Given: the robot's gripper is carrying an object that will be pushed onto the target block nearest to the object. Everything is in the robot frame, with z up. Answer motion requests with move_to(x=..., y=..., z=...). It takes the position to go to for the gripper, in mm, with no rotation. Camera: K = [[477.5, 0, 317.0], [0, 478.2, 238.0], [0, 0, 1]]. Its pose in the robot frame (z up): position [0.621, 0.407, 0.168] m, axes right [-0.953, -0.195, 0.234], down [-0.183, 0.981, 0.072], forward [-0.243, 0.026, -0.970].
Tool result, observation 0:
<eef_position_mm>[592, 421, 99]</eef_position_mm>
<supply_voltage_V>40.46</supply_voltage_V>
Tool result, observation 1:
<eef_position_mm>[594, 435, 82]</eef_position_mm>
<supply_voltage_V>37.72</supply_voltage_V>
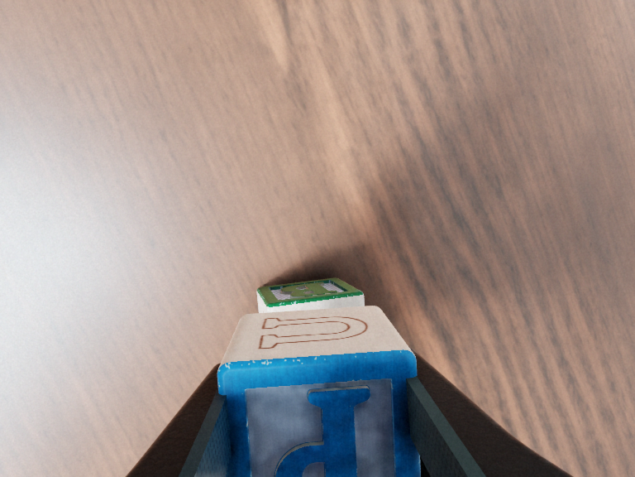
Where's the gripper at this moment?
[594, 435, 82]
